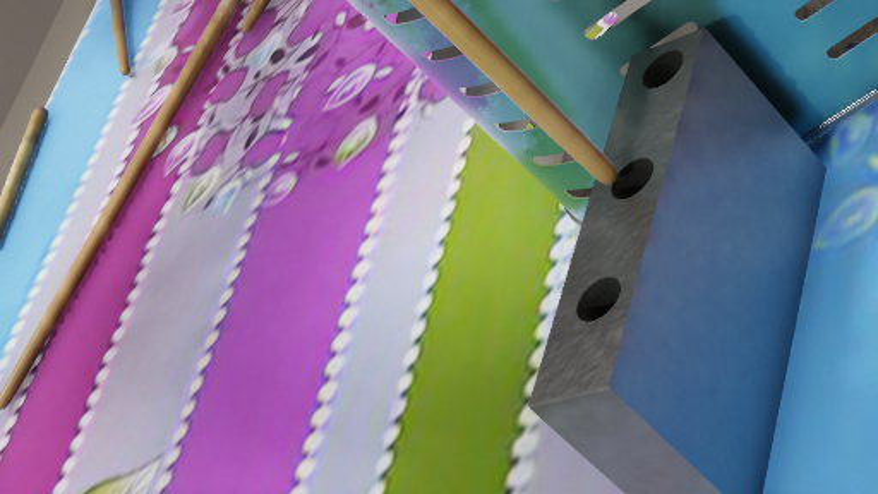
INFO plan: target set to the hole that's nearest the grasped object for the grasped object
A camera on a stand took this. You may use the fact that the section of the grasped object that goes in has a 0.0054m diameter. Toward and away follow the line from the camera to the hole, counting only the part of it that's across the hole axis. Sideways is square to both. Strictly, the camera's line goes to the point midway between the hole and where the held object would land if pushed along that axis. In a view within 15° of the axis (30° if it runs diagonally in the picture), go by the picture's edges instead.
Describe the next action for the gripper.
Swing the grasped object's upper end 3 degrees nearer to the camera, pivoting on its leading end. Shift the grasped object 2.9 mm to the right. Then guide it straight in.
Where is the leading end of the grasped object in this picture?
[613, 179]
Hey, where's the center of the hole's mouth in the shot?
[632, 178]
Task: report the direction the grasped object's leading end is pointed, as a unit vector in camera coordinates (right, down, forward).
[0.66, 0.60, 0.44]
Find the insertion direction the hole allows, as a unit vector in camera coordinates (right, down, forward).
[0.64, 0.59, 0.49]
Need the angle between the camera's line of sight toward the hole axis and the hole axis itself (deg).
58
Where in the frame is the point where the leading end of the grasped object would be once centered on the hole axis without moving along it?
[626, 172]
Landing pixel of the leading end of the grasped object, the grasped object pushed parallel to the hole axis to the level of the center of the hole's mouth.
[619, 186]
